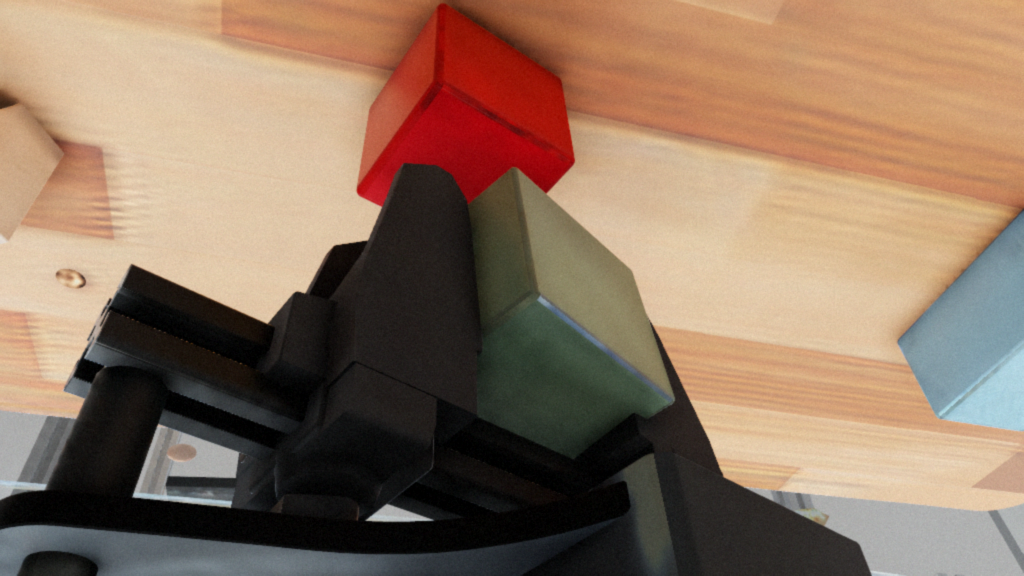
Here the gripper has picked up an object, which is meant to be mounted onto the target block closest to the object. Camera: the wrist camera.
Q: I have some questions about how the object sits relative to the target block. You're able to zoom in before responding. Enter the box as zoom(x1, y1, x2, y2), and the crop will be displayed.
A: zoom(180, 0, 750, 570)
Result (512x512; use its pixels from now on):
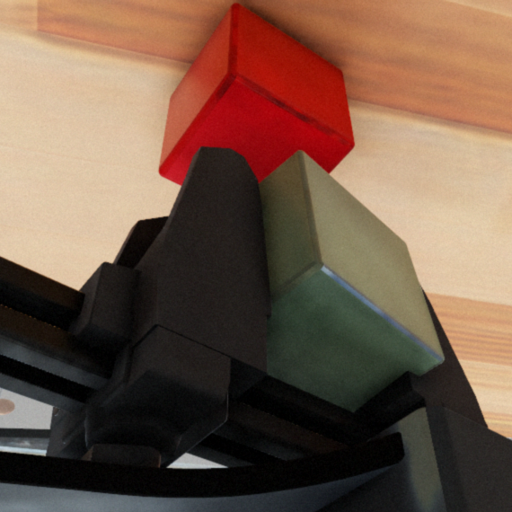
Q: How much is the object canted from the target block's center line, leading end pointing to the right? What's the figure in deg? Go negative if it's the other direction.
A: -3
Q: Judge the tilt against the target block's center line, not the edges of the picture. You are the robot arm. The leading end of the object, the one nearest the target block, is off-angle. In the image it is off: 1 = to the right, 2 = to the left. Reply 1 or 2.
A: 2
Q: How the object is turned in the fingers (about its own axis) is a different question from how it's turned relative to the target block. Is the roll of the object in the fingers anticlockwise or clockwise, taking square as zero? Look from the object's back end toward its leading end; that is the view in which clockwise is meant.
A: Clockwise
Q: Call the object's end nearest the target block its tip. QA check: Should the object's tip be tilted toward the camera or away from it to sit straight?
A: The tip should be tilted 5° toward the camera.
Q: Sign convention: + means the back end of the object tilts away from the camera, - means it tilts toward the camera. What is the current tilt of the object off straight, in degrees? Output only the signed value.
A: -5
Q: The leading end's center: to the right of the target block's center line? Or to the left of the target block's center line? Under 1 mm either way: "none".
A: Right
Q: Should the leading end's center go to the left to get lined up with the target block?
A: Yes
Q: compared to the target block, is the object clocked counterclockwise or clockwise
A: clockwise
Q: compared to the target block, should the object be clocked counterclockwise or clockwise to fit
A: counterclockwise
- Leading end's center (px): (294, 245)
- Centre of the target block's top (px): (255, 161)
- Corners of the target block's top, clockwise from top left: (230, 70), (358, 146), (275, 235), (155, 176)
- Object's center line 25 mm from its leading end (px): (308, 350)
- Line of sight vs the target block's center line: 37°
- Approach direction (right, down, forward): [-0.04, -0.71, 0.70]
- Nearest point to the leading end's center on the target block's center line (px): (255, 245)
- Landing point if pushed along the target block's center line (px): (290, 162)
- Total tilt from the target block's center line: 6°
